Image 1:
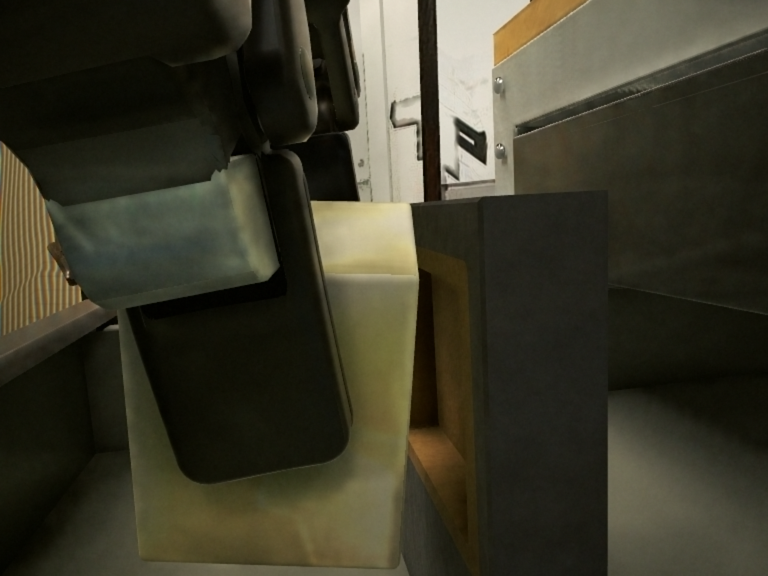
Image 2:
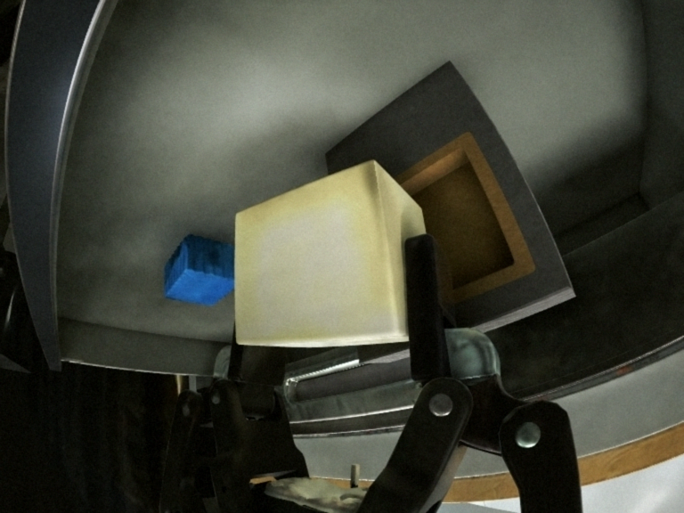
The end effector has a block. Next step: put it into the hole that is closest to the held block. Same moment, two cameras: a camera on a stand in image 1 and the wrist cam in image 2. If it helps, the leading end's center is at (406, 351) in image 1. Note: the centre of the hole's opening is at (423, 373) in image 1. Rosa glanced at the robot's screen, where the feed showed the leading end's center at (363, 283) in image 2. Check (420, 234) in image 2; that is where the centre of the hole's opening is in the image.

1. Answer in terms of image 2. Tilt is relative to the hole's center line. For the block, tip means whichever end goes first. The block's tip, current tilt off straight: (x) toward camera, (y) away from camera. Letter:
y
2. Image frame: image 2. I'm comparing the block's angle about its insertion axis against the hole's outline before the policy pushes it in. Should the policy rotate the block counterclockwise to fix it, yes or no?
Yes.
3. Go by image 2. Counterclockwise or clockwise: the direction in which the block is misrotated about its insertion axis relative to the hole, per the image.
clockwise
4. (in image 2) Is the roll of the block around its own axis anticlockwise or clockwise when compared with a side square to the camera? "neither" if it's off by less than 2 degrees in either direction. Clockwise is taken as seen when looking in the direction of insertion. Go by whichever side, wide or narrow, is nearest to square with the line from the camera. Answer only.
anticlockwise
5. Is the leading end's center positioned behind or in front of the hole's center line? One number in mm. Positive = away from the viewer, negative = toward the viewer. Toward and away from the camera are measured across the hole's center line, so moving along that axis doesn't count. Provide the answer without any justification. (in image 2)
10
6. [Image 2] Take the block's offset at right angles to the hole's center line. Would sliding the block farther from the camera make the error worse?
Yes
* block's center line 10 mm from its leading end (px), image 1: (351, 348)
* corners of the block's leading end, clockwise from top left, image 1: (411, 202), (420, 267), (400, 573), (399, 394)
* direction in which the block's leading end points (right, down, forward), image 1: [1.00, 0.05, -0.01]
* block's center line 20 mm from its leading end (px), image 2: (333, 274)
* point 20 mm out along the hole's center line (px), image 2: (388, 217)
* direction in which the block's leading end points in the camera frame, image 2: [0.52, 0.21, 0.83]
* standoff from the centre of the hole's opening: 9 mm
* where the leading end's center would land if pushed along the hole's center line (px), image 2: (377, 286)
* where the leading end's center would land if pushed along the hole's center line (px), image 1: (452, 347)
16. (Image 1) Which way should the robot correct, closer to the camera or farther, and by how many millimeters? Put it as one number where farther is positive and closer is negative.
+26 mm
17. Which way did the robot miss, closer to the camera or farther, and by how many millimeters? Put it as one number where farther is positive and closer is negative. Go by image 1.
-26 mm
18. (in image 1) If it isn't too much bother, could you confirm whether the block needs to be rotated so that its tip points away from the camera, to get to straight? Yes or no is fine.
Yes
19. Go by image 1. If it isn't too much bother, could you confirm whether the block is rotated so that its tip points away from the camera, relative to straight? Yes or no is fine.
No
